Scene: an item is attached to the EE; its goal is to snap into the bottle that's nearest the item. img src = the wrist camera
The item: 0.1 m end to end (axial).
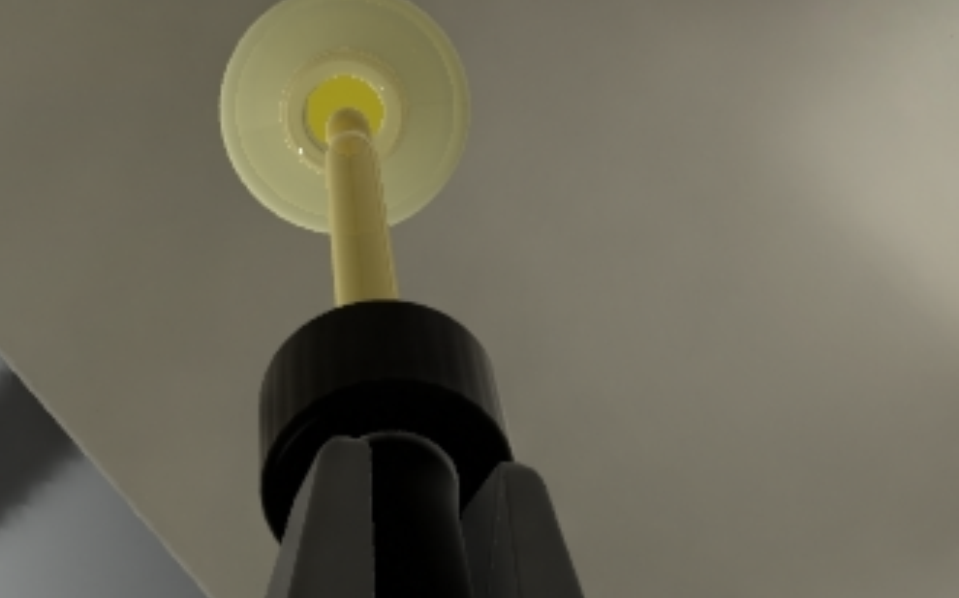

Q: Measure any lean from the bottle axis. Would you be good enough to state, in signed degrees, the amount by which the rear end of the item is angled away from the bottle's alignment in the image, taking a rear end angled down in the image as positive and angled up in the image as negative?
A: +23.6°
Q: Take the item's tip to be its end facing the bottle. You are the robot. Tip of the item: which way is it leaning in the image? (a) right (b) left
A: b
